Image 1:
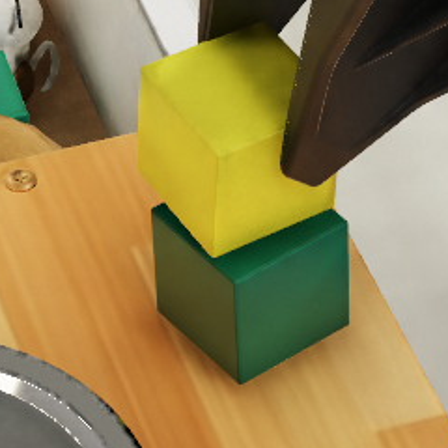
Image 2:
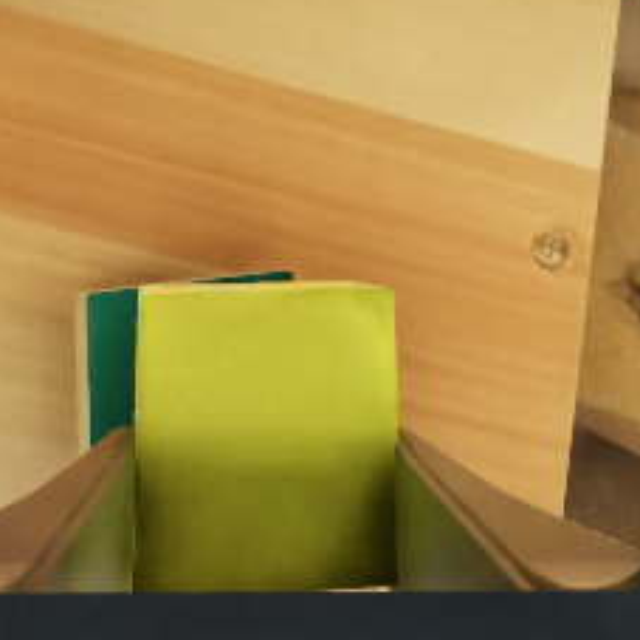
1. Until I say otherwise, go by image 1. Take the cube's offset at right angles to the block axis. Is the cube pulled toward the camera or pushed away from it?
pushed
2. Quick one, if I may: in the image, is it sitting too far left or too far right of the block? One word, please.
left
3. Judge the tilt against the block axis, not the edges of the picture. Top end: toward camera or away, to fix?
away
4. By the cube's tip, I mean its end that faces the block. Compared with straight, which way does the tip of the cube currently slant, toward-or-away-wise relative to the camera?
Away from the camera
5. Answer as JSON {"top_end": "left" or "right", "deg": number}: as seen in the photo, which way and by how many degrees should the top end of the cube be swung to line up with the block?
{"top_end": "left", "deg": 4}
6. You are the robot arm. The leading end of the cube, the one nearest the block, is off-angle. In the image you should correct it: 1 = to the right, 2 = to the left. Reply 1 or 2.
1
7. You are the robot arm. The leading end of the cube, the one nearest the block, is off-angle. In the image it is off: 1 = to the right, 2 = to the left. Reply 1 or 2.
2
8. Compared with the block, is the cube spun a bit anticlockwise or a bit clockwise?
clockwise
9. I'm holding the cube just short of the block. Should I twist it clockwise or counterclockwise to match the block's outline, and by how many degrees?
Counterclockwise, 4 degrees.
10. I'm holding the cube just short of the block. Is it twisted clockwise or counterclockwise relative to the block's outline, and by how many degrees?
Clockwise, 4 degrees.
